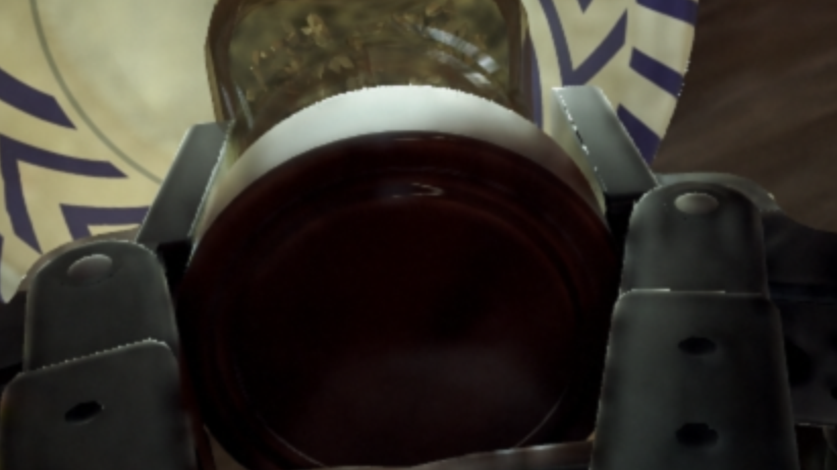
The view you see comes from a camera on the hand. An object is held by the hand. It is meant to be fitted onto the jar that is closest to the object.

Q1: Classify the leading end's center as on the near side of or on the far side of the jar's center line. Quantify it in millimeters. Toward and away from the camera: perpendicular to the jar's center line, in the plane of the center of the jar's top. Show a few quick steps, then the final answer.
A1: Leading end at (405, 281), jar at (392, 223)
Gap along the axis ≈ 14.2 mm
Pushed straight on, it lands at (395, 219)
Its miss has a component of 3.6 px to the near side
Scale that way ≈ 7.58 px/mm
Offset = 3.6 / 7.58 = 0.5 mm
So: near side, 0.5 mm
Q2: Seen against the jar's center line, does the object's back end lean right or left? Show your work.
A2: Leading end at (405, 281)
10 mm back along its center line: (408, 335)
If it were straight, that would be at (414, 336)
The difference has a component of 6.0 px left
At about 10.56 px/mm, that's 6.0 / 10.56 = 0.6 mm
Its back end leans asin(0.6 / 10) = 3° that way, so its leading end points right
So: left
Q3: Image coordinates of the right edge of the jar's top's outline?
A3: (548, 199)
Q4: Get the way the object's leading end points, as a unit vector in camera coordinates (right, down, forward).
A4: [-0.06, -0.47, 0.88]
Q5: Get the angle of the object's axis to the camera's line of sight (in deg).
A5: 30°
